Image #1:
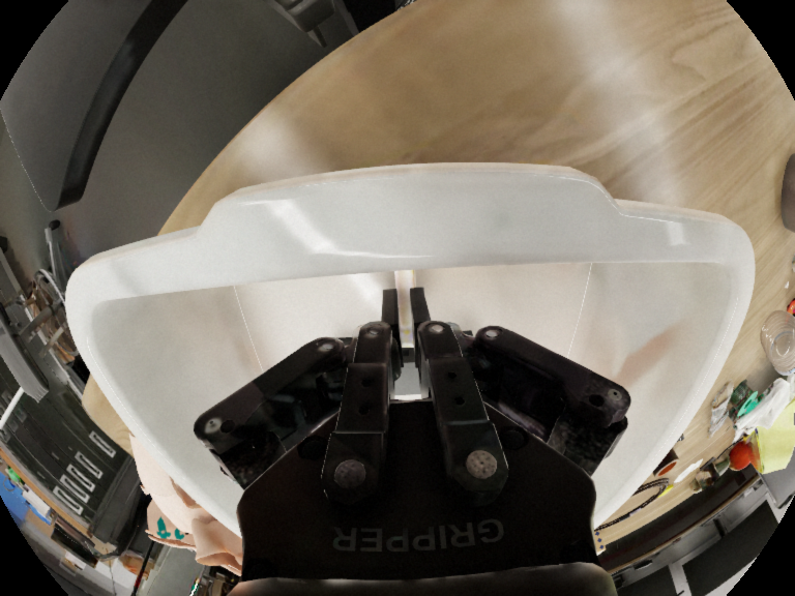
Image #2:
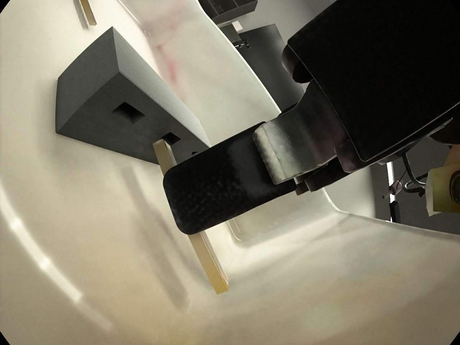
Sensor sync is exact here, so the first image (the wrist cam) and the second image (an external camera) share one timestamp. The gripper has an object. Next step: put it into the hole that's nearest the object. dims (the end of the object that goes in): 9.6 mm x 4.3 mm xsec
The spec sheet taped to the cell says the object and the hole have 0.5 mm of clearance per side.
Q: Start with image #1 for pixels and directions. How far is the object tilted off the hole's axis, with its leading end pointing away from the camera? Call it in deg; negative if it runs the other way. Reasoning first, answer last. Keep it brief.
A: If it were straight, the object would be seen about 53° from end-on
It's seen about 54° from end-on
Its rear end leans 54 - 53 = 1° further from the camera, so its leading end points nearer to the camera
Answer: -1
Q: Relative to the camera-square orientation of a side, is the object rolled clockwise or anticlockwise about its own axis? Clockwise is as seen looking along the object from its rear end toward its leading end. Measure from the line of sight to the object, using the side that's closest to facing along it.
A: clockwise
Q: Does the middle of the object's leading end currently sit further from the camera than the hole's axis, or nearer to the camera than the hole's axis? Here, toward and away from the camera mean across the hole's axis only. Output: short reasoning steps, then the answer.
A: Image #1: leading end at [409, 345], hole at [399, 353]
Image #2: leading end at [161, 144], hole at [170, 139]
Let g be the gap along the axis, d the offset away from image #1's camera, and s the offset to the right in image #1
s ≈ 6.1 mm
In image #1 it looks 3.4 mm out along the axis: 0.78 g + 0.62 d - 0.01 s = 3.4
In image #2 it looks -4.1 mm across the axis (right is positive): -0.93 d - 0.37 s = -4.1
Solving: g = 2.9 mm, d = 2.0 mm
Answer: further
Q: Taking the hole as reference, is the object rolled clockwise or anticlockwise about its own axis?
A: clockwise
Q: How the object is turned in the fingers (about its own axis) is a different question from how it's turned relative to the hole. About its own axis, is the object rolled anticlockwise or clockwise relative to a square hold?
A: clockwise
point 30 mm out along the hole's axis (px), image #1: [394, 304]
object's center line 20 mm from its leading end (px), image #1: [407, 313]
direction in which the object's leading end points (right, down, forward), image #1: [0.08, 0.89, 0.45]
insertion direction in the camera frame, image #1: [0.08, 0.88, 0.47]
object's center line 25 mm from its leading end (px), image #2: [185, 205]
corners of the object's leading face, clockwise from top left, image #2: [151, 142], [162, 137], [170, 145], [160, 150]
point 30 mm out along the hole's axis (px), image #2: [199, 206]
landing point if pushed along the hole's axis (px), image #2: [159, 137]
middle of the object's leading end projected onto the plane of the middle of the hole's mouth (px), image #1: [410, 350]
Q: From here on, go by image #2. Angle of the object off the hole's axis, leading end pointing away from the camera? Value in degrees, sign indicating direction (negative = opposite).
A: -1
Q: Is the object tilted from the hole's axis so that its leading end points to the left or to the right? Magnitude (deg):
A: 1° right
